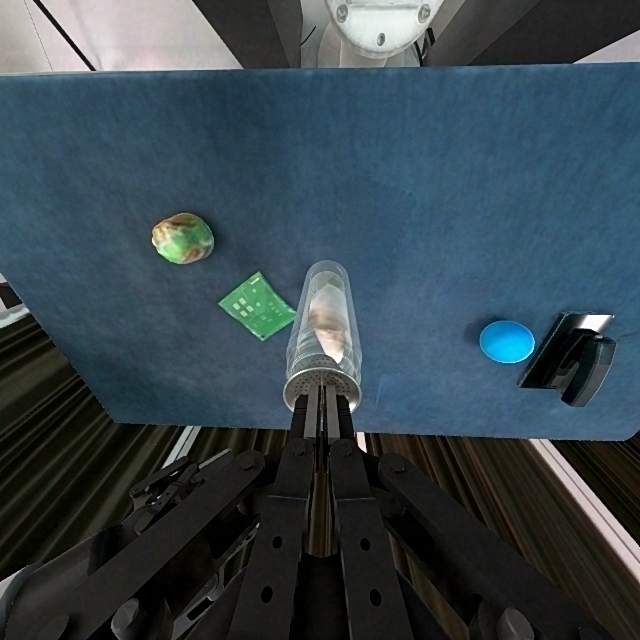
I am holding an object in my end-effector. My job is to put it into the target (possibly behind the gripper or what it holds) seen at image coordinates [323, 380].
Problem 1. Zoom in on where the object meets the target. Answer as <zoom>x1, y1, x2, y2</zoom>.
<zoom>260, 270, 420, 430</zoom>
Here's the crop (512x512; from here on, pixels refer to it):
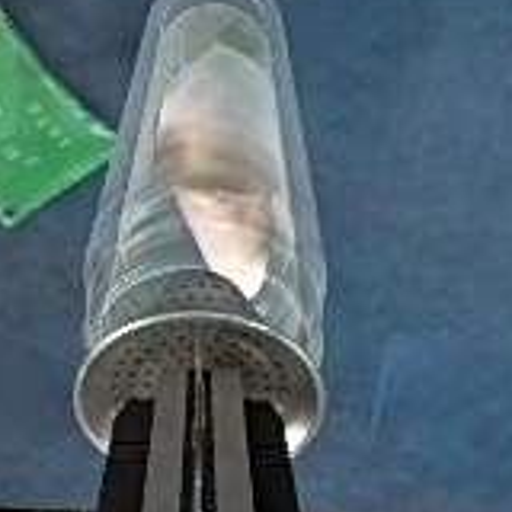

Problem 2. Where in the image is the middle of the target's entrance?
(201, 352)

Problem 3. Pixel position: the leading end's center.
(200, 306)

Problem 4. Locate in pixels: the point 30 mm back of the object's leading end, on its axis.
(198, 420)

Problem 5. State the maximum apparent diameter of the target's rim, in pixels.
214 px

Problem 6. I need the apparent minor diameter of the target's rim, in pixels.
153 px

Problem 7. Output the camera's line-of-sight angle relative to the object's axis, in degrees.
42°

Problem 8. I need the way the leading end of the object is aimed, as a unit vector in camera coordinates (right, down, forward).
[0.02, -0.51, 0.86]

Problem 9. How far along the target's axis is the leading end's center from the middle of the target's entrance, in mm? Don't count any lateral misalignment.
1.8 mm

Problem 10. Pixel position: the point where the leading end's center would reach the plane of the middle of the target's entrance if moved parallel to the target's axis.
(200, 301)

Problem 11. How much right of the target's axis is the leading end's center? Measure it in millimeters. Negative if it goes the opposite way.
-0.7

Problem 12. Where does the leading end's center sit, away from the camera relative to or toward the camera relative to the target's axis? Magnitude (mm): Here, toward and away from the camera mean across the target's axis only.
Toward, 15.6 mm

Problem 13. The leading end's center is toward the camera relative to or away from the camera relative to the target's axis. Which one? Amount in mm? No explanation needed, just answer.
Toward, 15.6 mm
